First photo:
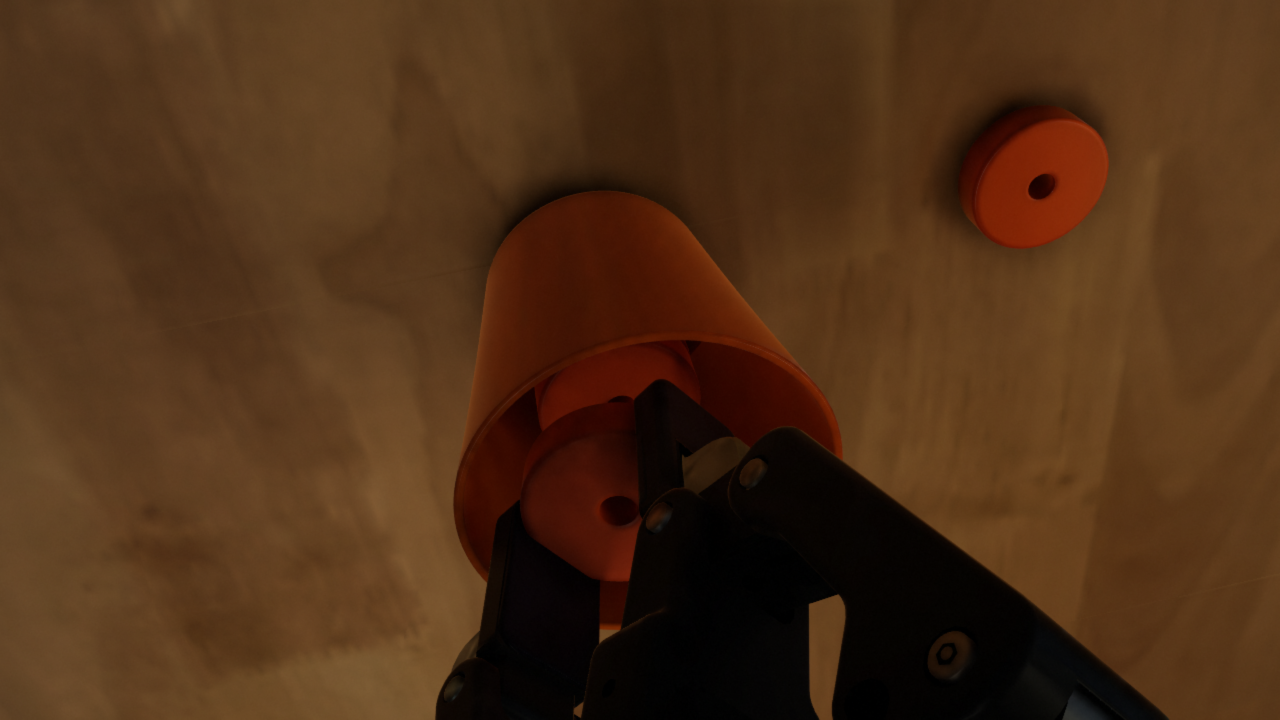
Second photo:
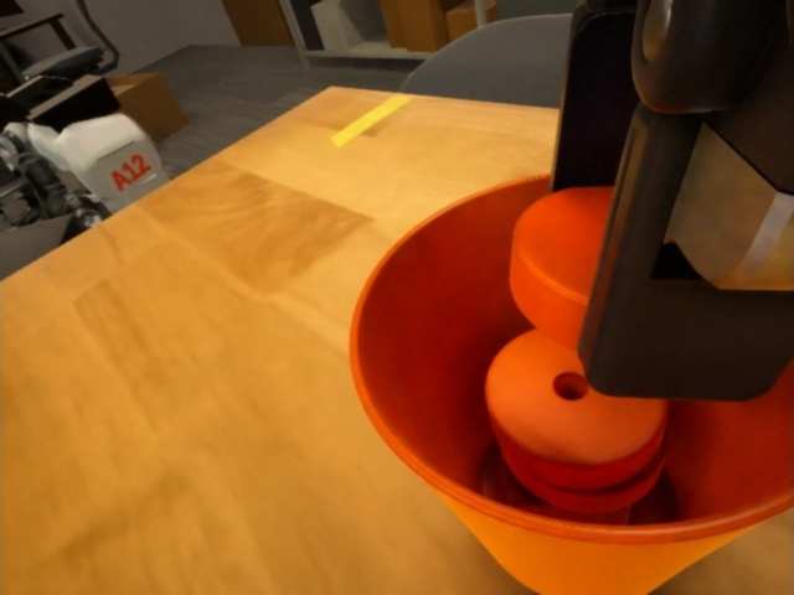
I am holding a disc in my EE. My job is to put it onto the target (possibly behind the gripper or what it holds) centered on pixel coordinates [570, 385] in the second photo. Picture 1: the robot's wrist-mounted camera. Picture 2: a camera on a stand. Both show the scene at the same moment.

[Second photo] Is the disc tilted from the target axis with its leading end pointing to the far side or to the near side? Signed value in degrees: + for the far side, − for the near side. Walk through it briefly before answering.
Leading end at (622, 286)
10 mm back along its center line: (637, 236)
If it were straight, that would be at (627, 239)
The difference has a component of 3.9 px to the far side
At about 4.11 px/mm, that's 3.9 / 4.11 = 0.9 mm
Its back end leans asin(0.9 / 10) = 5° that way, so its leading end points to the near side
=> -5
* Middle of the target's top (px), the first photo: (621, 408)
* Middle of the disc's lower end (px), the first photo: (618, 478)
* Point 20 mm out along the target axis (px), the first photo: (636, 467)
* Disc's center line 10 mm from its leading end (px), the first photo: (618, 511)
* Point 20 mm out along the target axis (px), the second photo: (570, 324)
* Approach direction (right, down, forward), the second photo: [0.26, 0.70, 0.66]
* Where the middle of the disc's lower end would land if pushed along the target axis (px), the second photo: (612, 387)
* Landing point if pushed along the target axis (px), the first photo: (597, 388)

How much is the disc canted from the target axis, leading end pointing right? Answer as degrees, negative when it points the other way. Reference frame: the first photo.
+8

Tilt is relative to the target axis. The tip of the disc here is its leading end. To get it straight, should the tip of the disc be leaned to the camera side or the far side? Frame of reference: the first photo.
Lean it 5° to the camera side.
